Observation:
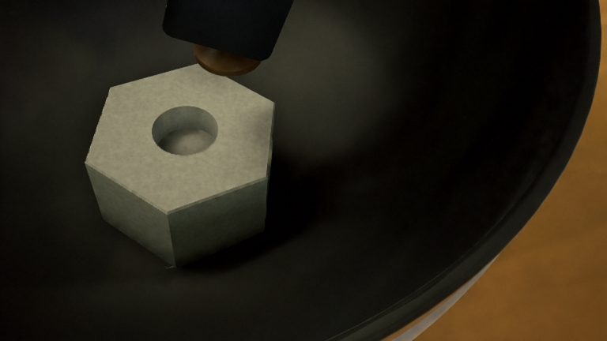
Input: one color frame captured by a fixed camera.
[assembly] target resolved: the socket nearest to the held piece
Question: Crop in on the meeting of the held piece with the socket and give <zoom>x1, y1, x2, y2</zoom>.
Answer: <zoom>120, 0, 380, 260</zoom>
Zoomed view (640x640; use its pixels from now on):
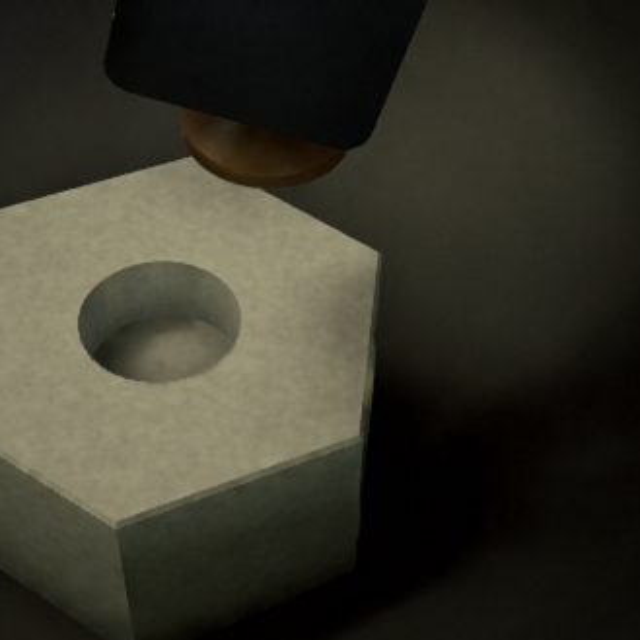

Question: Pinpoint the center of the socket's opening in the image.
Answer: [160, 320]

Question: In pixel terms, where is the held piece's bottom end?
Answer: [268, 131]

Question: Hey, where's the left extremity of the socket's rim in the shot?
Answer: [77, 324]

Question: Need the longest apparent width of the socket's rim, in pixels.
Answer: 164

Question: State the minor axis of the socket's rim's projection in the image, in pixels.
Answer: 121

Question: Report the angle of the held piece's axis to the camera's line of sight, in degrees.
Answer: 48

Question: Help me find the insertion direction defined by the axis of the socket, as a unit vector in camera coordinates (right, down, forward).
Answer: [-0.09, 0.61, 0.79]

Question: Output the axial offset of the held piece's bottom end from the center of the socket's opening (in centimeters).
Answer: 2.27

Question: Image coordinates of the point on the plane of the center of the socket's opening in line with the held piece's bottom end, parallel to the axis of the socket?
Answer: [270, 302]

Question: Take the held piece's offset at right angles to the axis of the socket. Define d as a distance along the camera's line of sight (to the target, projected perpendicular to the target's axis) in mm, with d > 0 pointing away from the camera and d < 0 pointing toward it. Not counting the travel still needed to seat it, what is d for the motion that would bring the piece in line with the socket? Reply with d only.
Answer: -1.7

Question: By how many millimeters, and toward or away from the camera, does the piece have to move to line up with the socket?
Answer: 1.7 mm toward the camera.
